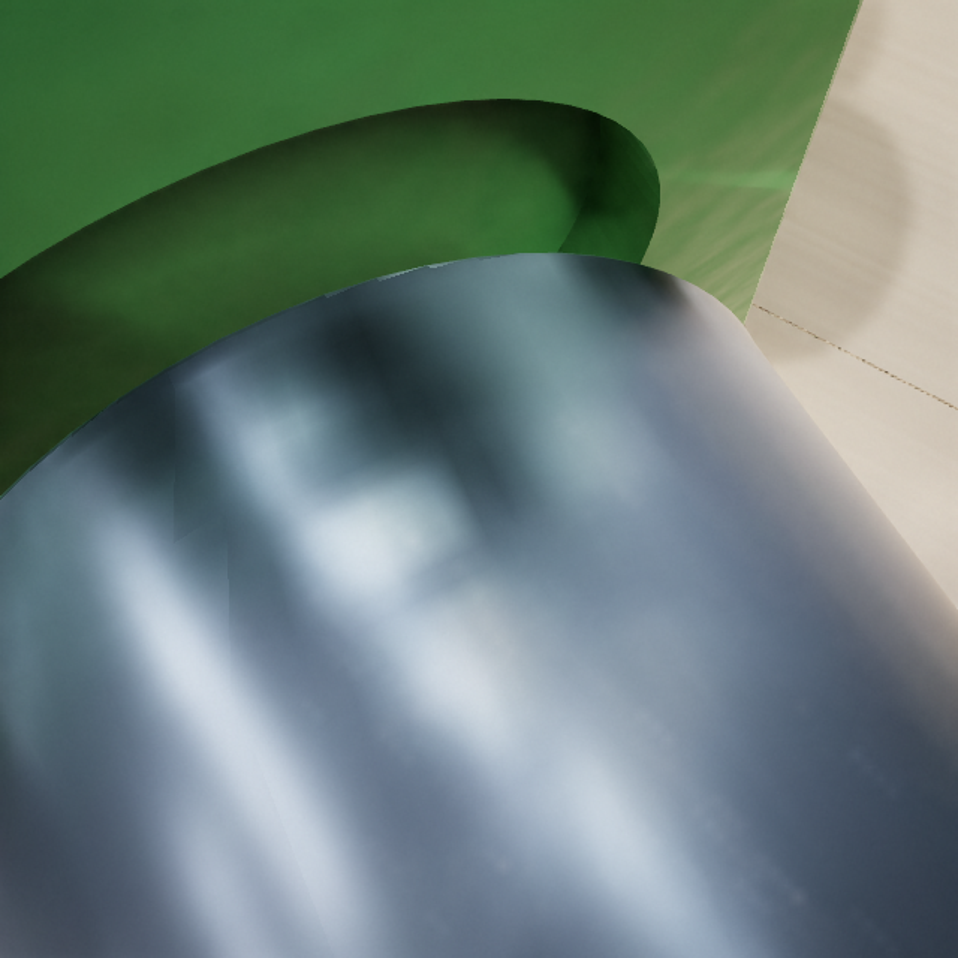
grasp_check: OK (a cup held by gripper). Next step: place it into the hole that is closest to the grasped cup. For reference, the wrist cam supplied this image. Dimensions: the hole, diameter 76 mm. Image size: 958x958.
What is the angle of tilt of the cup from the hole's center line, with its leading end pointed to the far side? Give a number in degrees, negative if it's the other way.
24
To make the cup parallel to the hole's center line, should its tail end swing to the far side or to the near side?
far side
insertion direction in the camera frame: [-0.50, -0.85, 0.19]
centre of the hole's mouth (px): x=309, y=427
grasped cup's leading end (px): x=411, y=620
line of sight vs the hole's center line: 70°
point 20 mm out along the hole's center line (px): x=410, y=613
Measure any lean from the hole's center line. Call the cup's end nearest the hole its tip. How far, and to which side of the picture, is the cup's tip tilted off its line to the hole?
2° to the right
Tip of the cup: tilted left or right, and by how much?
Right by 2°
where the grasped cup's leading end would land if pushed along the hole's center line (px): x=308, y=430
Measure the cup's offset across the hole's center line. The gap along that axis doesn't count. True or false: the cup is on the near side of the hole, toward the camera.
False
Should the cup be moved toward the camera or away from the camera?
toward the camera
